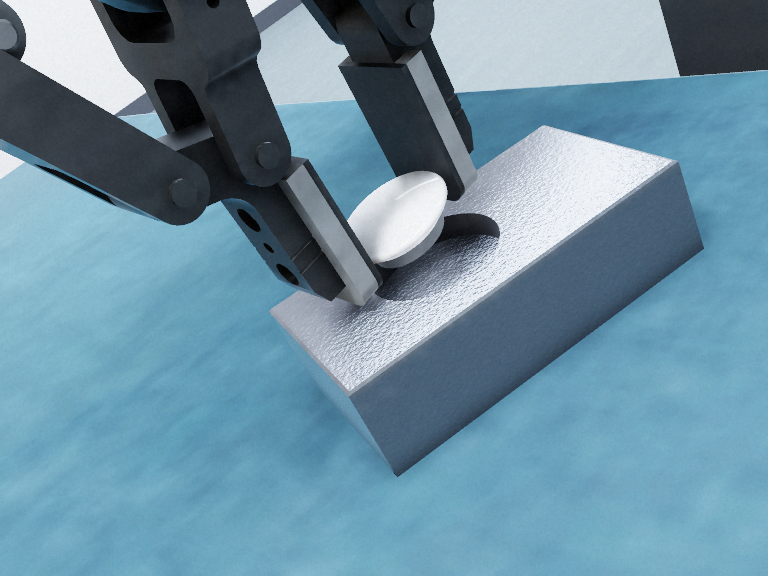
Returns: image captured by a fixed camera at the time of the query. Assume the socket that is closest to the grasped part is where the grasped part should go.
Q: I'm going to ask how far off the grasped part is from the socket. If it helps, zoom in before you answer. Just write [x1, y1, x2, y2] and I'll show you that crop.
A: [300, 110, 570, 380]
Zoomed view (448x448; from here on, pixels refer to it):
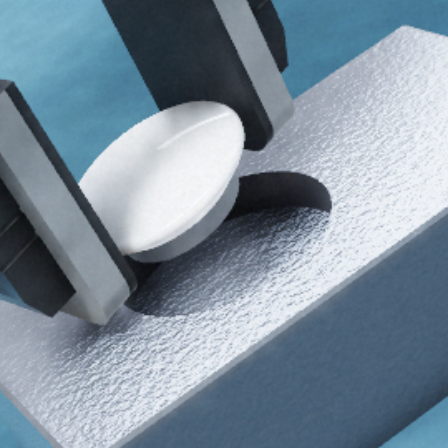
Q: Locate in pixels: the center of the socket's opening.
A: (220, 240)
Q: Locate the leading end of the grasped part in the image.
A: (180, 211)
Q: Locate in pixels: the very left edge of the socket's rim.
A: (115, 292)
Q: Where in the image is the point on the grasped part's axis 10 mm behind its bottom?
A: (142, 162)
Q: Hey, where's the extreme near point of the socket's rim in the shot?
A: (248, 294)
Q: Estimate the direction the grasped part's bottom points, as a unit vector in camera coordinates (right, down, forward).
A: [0.54, 0.64, 0.55]
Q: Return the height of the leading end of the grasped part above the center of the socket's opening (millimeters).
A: 4.8 mm
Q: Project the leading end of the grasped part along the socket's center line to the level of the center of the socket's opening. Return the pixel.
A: (193, 238)
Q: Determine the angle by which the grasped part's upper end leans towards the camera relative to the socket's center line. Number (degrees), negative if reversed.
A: 5.1
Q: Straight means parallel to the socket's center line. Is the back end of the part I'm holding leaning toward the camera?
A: Yes.
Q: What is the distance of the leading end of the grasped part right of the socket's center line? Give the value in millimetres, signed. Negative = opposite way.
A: -3.3
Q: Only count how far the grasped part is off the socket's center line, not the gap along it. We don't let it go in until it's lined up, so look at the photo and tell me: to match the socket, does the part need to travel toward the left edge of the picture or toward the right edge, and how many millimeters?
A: Toward the right edge, 3.3 mm
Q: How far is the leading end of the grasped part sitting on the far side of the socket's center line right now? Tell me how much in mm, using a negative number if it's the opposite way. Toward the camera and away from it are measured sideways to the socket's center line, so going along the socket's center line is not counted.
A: 4.1
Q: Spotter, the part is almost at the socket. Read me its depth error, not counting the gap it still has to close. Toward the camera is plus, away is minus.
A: -4.1 mm
